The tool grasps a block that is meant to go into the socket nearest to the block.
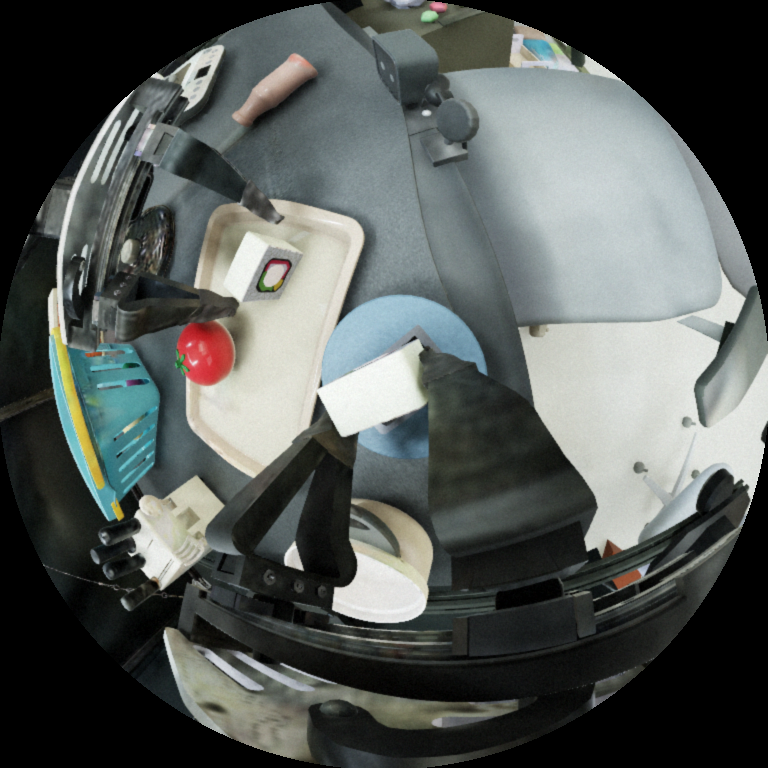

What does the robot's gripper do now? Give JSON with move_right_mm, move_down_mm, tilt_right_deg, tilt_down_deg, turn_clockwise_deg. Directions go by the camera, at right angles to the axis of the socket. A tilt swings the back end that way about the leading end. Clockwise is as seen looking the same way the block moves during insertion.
{"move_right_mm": 1.3, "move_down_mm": 6.0, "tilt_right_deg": 3, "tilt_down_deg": 0, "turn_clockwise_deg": -15}
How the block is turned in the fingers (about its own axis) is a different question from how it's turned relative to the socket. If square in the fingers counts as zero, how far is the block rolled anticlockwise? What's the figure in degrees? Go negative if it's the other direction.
-1
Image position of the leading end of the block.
(393, 374)
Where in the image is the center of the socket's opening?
(399, 383)
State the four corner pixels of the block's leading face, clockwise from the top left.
(352, 369), (418, 337), (438, 380), (371, 407)
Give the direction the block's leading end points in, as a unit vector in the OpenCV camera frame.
[0.30, -0.27, 0.91]
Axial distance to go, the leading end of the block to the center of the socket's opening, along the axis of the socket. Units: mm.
6.4 mm
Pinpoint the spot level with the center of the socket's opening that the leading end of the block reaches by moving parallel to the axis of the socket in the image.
(396, 371)
